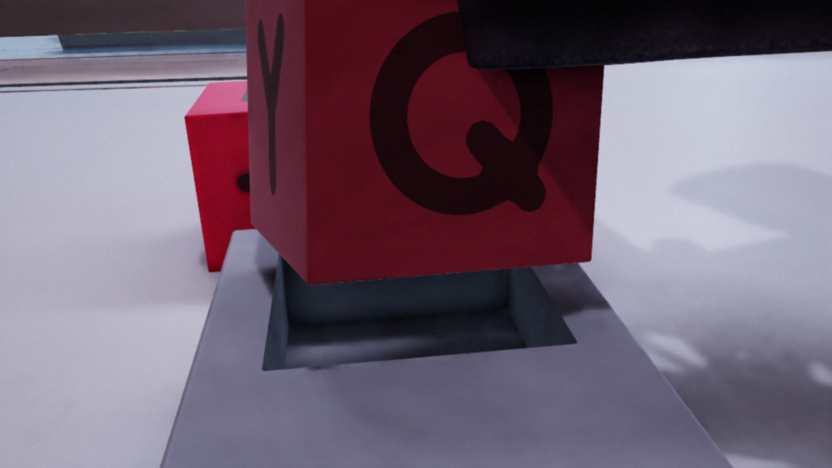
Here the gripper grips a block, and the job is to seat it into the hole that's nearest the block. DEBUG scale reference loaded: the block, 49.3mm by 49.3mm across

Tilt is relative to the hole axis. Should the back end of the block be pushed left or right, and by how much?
Left, 3°
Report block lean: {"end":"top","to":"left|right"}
{"end":"top","to":"right"}
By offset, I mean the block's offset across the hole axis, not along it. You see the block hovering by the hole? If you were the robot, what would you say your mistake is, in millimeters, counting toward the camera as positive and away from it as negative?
-1 mm
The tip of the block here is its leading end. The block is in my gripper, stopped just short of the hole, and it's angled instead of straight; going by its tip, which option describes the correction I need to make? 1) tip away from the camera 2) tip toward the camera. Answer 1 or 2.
1
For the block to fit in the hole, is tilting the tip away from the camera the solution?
Yes
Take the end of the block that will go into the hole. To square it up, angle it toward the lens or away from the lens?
Away from the lens
